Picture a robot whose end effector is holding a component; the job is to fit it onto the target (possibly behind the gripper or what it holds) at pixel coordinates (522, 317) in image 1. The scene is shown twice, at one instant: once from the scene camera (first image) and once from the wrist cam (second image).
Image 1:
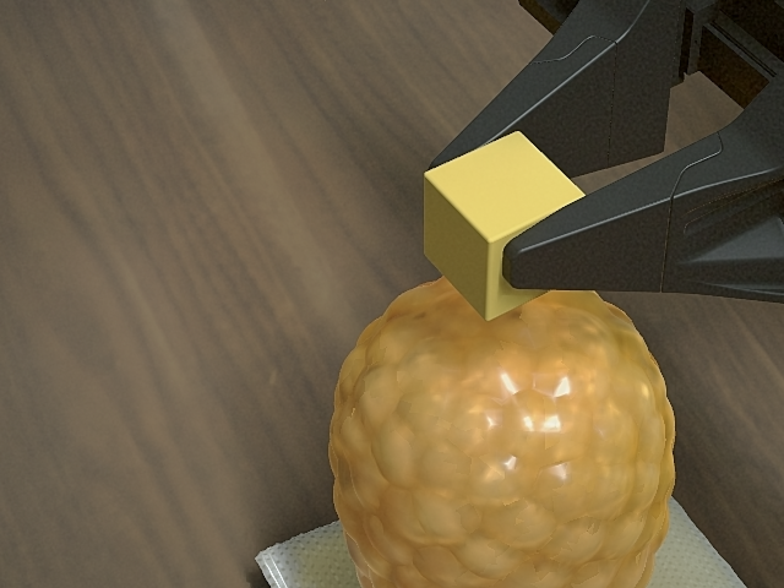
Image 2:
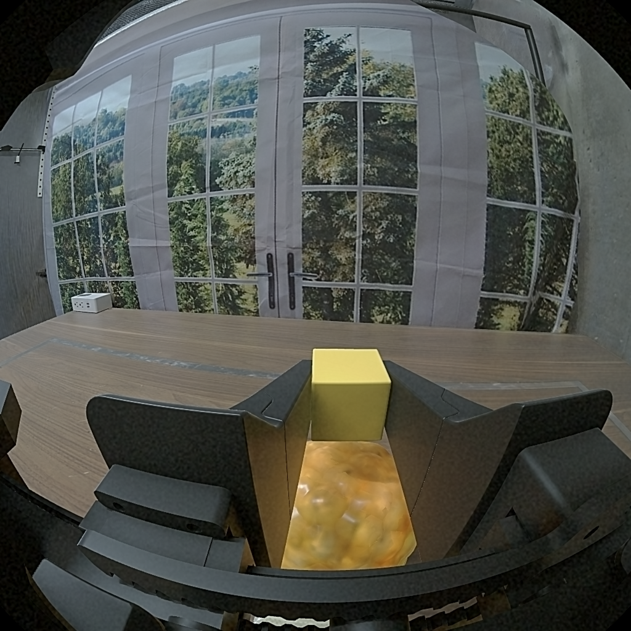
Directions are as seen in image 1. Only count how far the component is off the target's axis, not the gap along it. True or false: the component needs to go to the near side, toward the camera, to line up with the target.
False
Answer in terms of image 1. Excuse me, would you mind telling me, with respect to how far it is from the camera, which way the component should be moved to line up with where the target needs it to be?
Farther from the camera
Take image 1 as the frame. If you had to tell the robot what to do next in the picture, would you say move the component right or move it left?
I'd say move it right.
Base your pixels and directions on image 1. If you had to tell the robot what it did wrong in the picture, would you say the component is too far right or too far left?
I'd say it's too far left.
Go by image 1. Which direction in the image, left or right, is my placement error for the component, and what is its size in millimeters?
Left, 5 mm
